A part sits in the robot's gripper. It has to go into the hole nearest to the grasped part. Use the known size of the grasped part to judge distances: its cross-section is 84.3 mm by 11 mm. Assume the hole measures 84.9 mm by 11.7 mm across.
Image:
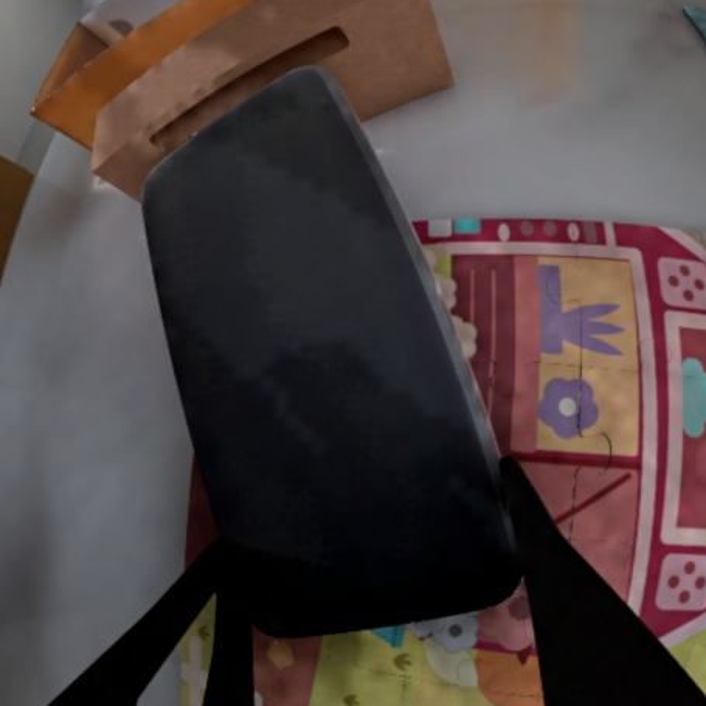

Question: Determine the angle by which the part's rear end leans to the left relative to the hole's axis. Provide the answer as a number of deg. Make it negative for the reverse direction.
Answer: -2

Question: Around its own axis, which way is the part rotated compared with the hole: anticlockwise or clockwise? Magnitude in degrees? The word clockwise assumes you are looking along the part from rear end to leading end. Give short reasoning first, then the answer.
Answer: Across its leading end, its midline runs from x=155, y=175 to x=308, y=70
Matched to the hole, that would run from x=151, y=173 to x=311, y=74
So it's rolled about 4° anticlockwise
Answer: Anticlockwise, 4 degrees

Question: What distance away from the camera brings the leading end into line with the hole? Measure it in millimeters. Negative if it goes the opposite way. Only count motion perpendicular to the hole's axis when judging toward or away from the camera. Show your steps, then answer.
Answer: Leading end at x=225, y=122, hole at x=243, y=87
Gap along the axis ≈ 12.2 mm
Pushed straight in, it lands at x=221, y=106
Its miss has a component of 12.1 px further from the camera
Scale that way ≈ 2.03 px/mm
Offset = 12.1 / 2.03 = 6.0 mm
Answer: -6.0

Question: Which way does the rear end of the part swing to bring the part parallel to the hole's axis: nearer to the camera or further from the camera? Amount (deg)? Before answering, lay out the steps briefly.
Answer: Leading end at x=225, y=122
50 mm back along its center line: x=256, y=222
If it were straight, that would be at x=246, y=213
The difference has a component of 12.4 px further from the camera
At about 2.11 px/mm, that's 12.4 / 2.11 = 5.9 mm
Its rear end leans asin(5.9 / 50) = 7° that way, so its leading end points nearer to the camera
Answer: Nearer, 7 degrees
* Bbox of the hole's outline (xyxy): [149, 29, 349, 150]
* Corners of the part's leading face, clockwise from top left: x=146, y=171, x=301, y=62, x=314, y=78, x=164, y=180
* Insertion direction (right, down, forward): [-0.26, -0.94, 0.21]
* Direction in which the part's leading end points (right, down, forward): [-0.30, -0.95, 0.09]
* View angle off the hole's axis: 31 degrees
